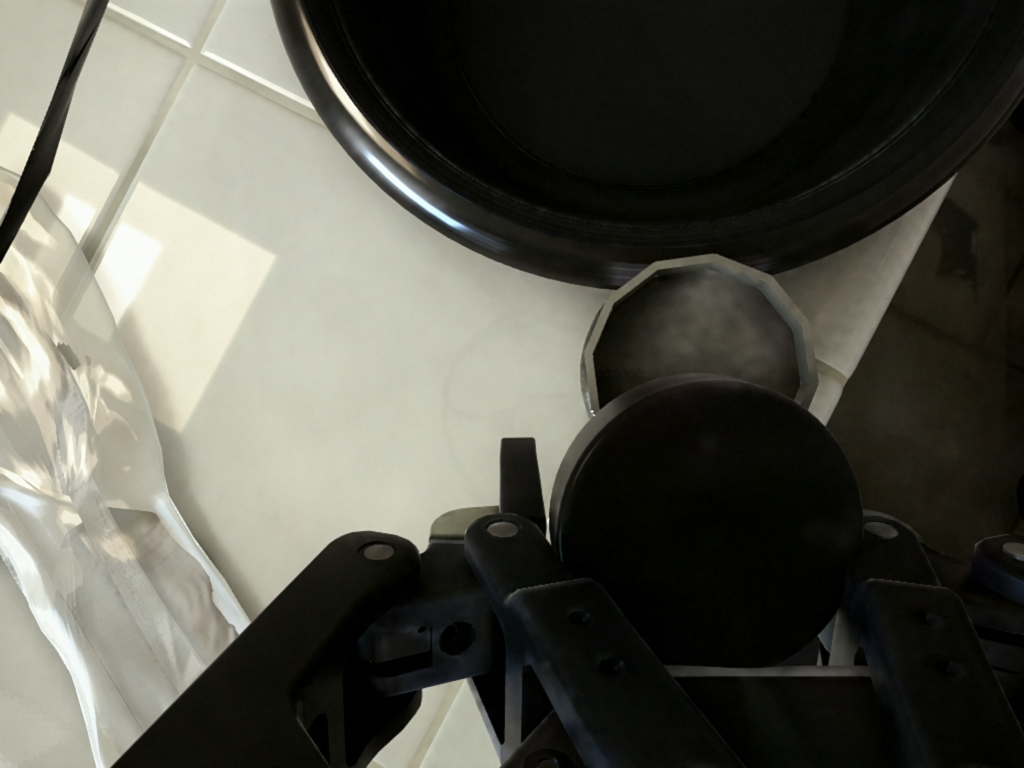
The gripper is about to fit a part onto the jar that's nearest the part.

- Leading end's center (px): (692, 516)
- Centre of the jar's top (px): (699, 367)
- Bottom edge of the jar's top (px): (701, 483)
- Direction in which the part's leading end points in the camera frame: [-0.06, -0.12, 0.99]

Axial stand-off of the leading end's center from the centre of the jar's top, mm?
Hard to tell when looking along the axis: probably 3 to 18 mm. A side view would help.
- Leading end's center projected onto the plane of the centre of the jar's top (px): (685, 509)
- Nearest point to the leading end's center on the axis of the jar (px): (707, 363)
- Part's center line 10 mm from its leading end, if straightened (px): (699, 523)

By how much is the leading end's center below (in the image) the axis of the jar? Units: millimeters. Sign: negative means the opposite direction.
23.7

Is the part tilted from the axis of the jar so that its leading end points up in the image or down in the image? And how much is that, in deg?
10 degrees up

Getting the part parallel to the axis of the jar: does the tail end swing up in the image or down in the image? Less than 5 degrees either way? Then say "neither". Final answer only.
Up

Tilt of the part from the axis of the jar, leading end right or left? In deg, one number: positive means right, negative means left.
-9

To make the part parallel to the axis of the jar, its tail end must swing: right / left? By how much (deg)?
9 degrees left
